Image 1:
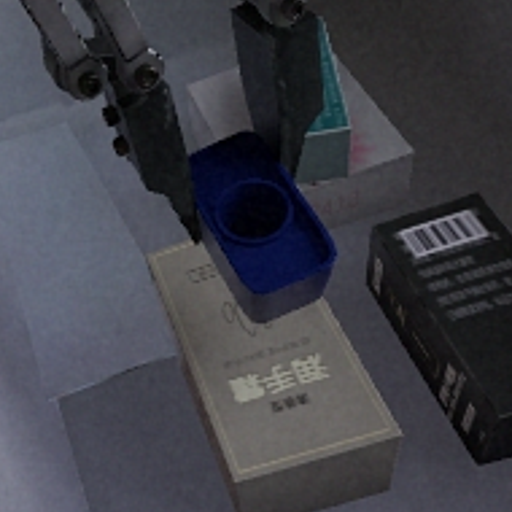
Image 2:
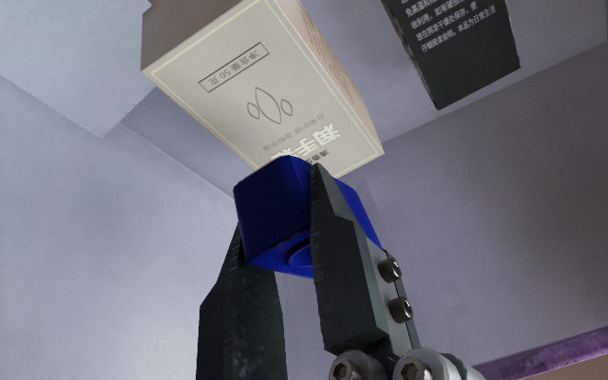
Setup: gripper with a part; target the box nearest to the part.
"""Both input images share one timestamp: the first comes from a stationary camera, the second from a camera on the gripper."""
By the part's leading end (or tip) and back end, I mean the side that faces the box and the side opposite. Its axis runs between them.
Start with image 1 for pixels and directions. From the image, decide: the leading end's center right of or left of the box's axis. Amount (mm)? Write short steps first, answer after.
Leading end at (251, 250), box at (255, 330)
Gap along the axis ≈ 38.1 mm
Pushed straight on, it lands at (257, 319)
Its miss has a component of 3.0 px right
Scale that way ≈ 3.16 px/mm
Offset = 3.0 / 3.16 = 0.9 mm
So: Right, 0.9 mm

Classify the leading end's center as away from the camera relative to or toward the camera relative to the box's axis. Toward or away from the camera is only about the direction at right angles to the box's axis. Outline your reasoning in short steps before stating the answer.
Image 1: leading end at (251, 250), box at (255, 330)
Image 2: leading end at (298, 188), box at (281, 119)
Let g be the gap along the axis, d the offset away from image 1's camera, and s the offset to the right in image 1
s ≈ 0.9 mm
In image 1 it looks 23.9 mm out along the axis: 0.53 g + 0.85 d = 23.9
In image 2 it looks 22.8 mm out along the axis: 0.68 g - 0.73 d - 0.08 s = 22.8
Solving: g = 38.2 mm, d = 4.3 mm
So: Away

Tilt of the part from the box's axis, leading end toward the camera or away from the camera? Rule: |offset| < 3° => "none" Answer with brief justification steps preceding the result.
If it were straight, the part would be seen about 38° from end-on
It's seen about 27° from end-on
Its back end leans 38 - 27 = 11° toward the camera, so its leading end points away from the camera
So: Away

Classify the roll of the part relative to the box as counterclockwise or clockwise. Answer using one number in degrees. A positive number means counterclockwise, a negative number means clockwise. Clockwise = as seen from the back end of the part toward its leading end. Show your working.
Across its leading end, its midline runs from (214, 266) to (288, 233)
Matched to the box, that would run from (212, 262) to (290, 237)
So it's rolled about 7° counterclockwise
So: 7

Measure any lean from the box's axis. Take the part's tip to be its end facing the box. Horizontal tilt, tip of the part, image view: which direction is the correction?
Right

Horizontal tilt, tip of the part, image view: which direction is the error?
Left
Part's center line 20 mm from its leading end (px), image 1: (252, 216)
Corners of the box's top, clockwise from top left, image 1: (145, 252), (275, 209), (402, 434), (231, 481)
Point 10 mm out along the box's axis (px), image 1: (254, 314)
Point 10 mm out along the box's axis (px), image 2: (285, 137)
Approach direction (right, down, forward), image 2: [-0.19, -0.76, 0.62]
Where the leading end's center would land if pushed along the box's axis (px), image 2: (280, 110)

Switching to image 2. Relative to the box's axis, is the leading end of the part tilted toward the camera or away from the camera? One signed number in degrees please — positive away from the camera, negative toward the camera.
-11

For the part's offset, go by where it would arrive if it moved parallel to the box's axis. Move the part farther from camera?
Yes

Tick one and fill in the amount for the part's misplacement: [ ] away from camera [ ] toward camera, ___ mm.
Toward camera, 4.3 mm
